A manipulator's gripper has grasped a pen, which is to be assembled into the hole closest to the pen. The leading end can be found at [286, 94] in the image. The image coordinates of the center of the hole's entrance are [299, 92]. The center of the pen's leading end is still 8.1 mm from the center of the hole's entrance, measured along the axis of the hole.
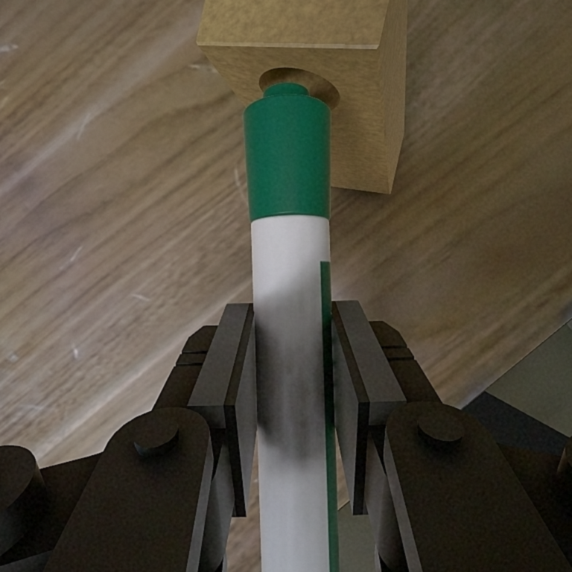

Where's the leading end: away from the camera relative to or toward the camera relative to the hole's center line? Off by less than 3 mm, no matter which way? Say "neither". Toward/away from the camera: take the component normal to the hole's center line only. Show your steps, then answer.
Leading end at [286, 94], hole at [299, 92]
Gap along the axis ≈ 8.1 mm
Pushed straight in, it lands at [294, 56]
Its miss has a component of 33.1 px toward the camera
Scale that way ≈ 2.33 px/mm
Offset = 33.1 / 2.33 = 14.2 mm
Final answer: Toward
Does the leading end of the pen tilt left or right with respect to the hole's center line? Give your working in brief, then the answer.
Leading end at [286, 94]
50 mm back along its center line: [293, 328]
If it were straight, that would be at [236, 323]
The difference has a component of 56.6 px right
At about 4.67 px/mm, that's 56.6 / 4.67 = 12.1 mm
Its rear end leans asin(12.1 / 50) = 14° that way, so its leading end points left
Final answer: Left
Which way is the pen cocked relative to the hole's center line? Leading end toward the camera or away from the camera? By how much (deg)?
Away, 2 degrees
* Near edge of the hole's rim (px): [305, 70]
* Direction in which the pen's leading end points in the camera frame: [-0.03, -1.00, 0.00]
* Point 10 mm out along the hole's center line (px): [290, 131]
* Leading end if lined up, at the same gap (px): [292, 124]
